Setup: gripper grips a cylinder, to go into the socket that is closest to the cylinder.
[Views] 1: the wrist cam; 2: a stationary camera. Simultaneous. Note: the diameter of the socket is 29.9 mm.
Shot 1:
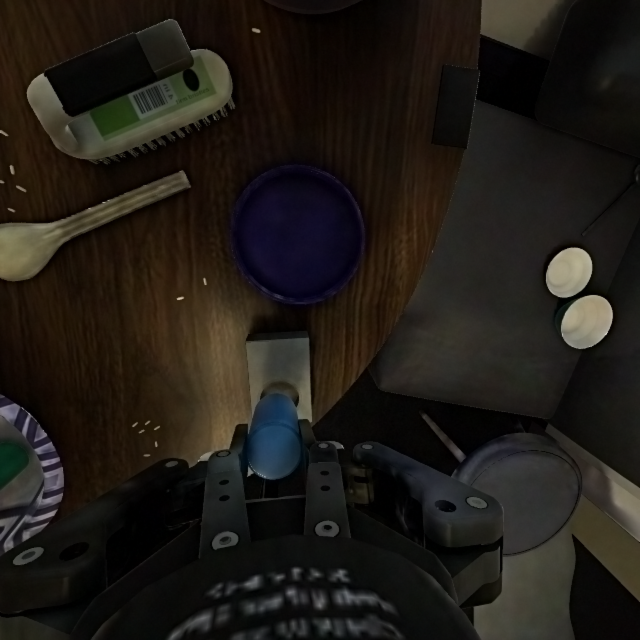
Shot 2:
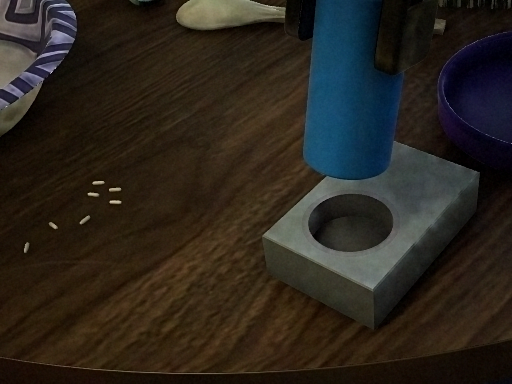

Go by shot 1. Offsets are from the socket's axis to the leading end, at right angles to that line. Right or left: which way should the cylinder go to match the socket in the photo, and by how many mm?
Right, 2.6 mm
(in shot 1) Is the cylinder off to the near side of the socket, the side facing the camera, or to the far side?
near
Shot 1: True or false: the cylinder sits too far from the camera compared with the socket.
False
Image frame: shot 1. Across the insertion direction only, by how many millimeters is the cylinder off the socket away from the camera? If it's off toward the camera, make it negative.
-2.3 mm
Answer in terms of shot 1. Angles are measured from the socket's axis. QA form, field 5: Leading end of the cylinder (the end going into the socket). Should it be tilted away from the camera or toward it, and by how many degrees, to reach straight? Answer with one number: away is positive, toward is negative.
-12°
